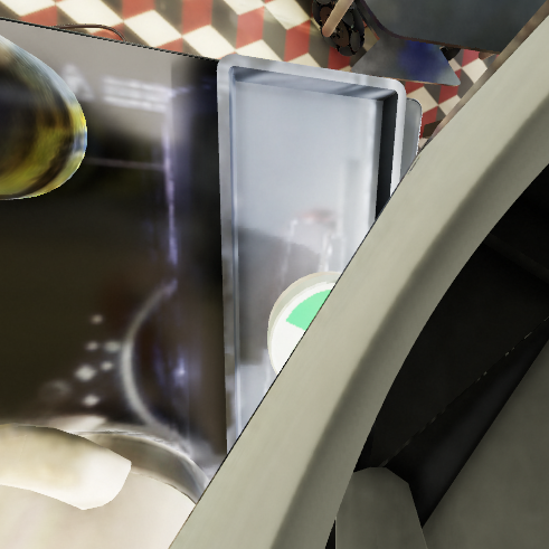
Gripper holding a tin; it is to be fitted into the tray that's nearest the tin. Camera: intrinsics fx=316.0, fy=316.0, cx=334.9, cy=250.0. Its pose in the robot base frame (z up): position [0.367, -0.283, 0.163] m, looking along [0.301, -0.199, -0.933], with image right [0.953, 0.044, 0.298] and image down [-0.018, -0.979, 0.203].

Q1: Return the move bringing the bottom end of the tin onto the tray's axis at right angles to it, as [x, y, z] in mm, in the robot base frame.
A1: [-2.5, 3.2, 0.0]
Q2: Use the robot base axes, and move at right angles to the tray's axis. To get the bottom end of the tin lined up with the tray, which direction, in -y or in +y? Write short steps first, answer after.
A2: Move right ≈ -2.3 mm, along [1.00, 0.05, 0.00]
Move down in the image ≈ -3.3 mm, along [0.05, -1.00, 0.00]
y: -2.3 × 0.05 + -3.3 × -1.0 = 3.2 mm
Final answer: +y
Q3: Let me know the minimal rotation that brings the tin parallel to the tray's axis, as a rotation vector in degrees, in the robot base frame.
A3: [-1, 1, 0]
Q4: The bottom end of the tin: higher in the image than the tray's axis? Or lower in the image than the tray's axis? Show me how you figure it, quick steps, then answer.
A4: Leading end at [324, 324], tray at [312, 306]
Gap along the axis ≈ 17.3 mm
Pushed straight in, it lands at [316, 311]
Its miss has a component of 5.5 px down in the image
Scale that way ≈ 1.64 px/mm
Offset = 5.5 / 1.64 = 3.4 mm
Final answer: lower
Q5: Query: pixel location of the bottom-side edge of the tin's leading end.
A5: [324, 373]
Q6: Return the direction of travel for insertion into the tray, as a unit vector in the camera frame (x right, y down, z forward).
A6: [-0.30, -0.20, 0.93]
